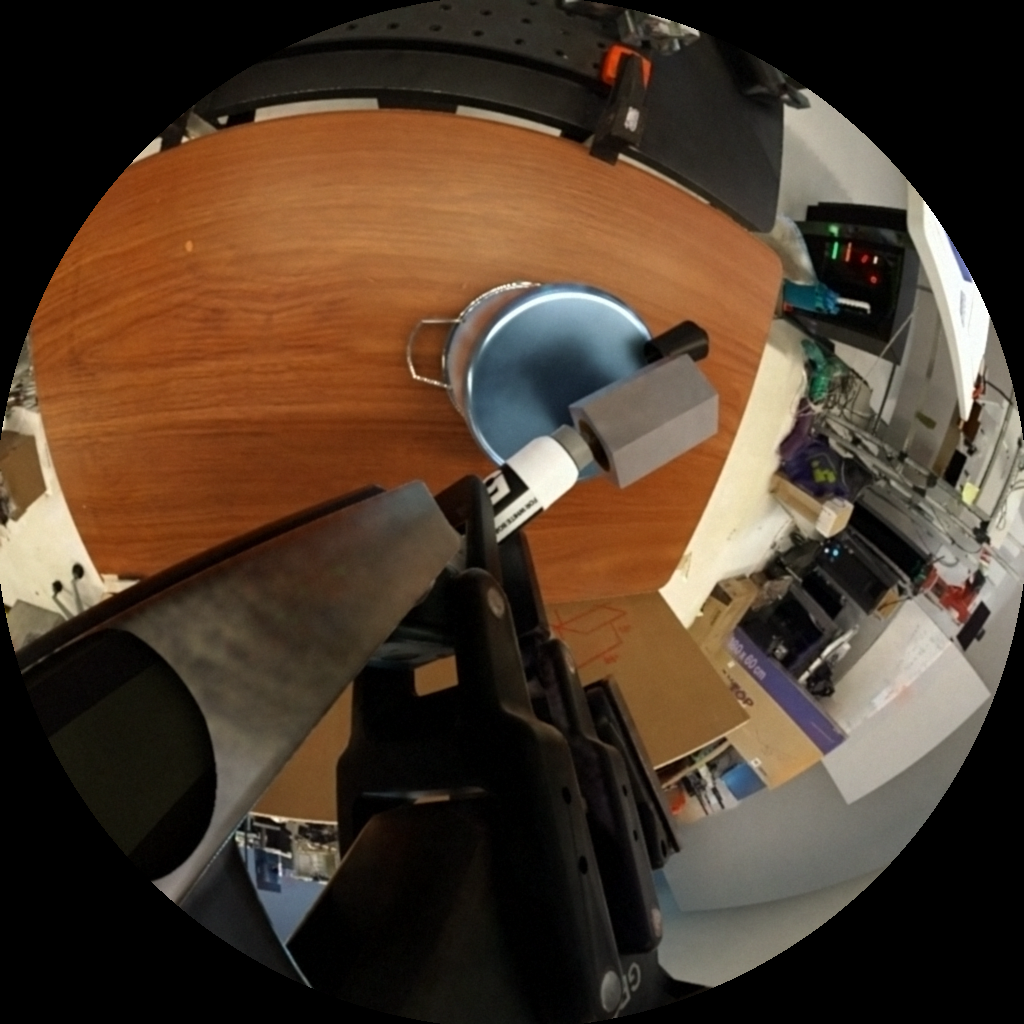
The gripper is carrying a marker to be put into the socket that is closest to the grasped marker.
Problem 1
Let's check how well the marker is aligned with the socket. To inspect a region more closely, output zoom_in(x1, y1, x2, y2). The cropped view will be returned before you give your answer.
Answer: zoom_in(460, 330, 660, 530)
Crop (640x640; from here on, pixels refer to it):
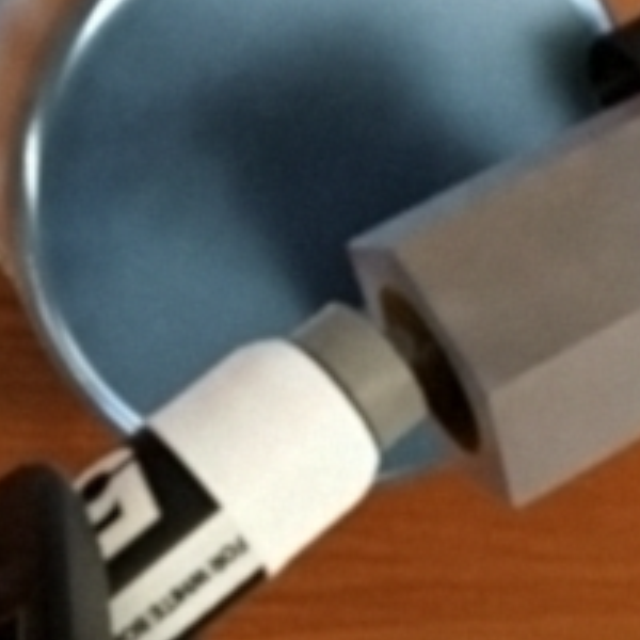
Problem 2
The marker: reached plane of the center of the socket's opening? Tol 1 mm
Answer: yes
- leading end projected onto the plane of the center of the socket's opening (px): [418, 330]
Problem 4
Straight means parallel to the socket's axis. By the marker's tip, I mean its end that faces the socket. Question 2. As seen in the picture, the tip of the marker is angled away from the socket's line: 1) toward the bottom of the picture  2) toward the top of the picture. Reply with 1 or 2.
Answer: 2
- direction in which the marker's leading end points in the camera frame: [0.77, -0.63, 0.02]
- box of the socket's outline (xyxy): [379, 285, 481, 455]
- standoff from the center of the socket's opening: 1 mm
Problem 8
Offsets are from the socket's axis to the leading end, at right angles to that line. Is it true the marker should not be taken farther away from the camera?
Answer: No
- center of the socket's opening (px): [429, 371]
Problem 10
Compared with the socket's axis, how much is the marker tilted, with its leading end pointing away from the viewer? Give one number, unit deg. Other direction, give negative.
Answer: 5
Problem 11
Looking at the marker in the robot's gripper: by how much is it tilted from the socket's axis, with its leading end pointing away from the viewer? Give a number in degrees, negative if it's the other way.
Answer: 5
